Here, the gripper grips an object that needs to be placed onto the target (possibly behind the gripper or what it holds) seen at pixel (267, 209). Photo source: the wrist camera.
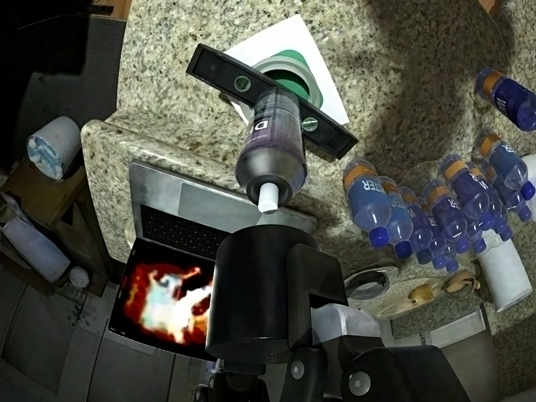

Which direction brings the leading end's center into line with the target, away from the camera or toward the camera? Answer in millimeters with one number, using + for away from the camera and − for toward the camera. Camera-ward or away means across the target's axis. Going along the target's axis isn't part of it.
+3

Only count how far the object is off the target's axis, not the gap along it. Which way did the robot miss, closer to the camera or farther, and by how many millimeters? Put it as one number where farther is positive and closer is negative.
-3 mm

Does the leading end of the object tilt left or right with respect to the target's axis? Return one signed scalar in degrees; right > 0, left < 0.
-5

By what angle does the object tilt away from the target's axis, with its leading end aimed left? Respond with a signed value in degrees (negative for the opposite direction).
+5

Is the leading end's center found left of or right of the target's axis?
right

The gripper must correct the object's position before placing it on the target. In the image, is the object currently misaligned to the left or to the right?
To the right

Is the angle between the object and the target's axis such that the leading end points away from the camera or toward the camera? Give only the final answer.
away

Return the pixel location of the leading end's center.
[269, 259]

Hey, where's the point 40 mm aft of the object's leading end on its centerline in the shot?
[271, 339]

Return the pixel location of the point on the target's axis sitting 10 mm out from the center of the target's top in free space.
[266, 222]

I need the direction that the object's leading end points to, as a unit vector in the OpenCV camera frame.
[-0.03, -0.65, 0.76]

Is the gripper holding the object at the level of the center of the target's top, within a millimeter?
no

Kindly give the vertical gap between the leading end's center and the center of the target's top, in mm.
36 mm

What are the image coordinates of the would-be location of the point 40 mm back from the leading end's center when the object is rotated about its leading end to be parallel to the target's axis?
[262, 340]

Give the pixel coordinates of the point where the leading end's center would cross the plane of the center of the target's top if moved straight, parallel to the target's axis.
[273, 205]
